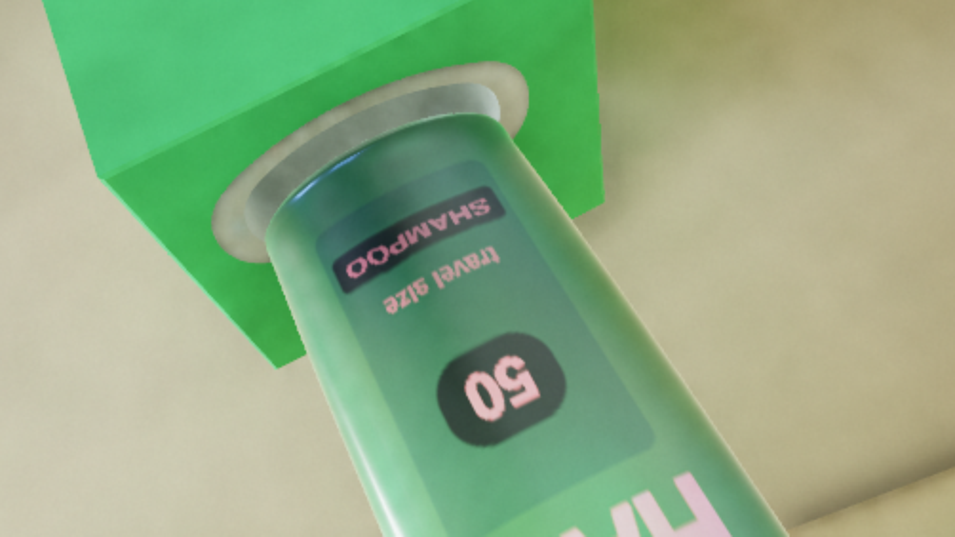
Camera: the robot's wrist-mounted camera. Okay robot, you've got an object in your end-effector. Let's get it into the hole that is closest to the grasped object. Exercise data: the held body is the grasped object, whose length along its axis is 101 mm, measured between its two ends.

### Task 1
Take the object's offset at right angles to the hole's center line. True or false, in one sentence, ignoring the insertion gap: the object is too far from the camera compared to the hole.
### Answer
False, it is not too far from the camera.

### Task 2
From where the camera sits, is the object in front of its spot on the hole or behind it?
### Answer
in front

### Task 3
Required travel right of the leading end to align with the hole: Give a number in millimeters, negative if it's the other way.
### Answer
0.3

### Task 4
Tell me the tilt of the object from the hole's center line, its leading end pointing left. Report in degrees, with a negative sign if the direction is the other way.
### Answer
1

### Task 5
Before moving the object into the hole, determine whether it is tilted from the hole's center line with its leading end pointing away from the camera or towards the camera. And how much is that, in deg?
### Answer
away, 1 degree

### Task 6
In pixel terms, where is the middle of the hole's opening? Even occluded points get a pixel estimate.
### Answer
(375, 167)

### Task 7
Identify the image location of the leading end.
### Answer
(381, 181)

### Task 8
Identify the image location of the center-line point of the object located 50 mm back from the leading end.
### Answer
(538, 469)

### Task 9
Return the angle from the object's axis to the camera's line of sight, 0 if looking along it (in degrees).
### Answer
55 degrees

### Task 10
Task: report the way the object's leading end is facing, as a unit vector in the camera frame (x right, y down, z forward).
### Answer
[-0.42, -0.72, 0.55]

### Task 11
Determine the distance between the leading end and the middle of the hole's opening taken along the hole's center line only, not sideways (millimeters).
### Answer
6.3 mm

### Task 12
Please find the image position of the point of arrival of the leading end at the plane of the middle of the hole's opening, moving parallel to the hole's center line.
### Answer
(365, 151)
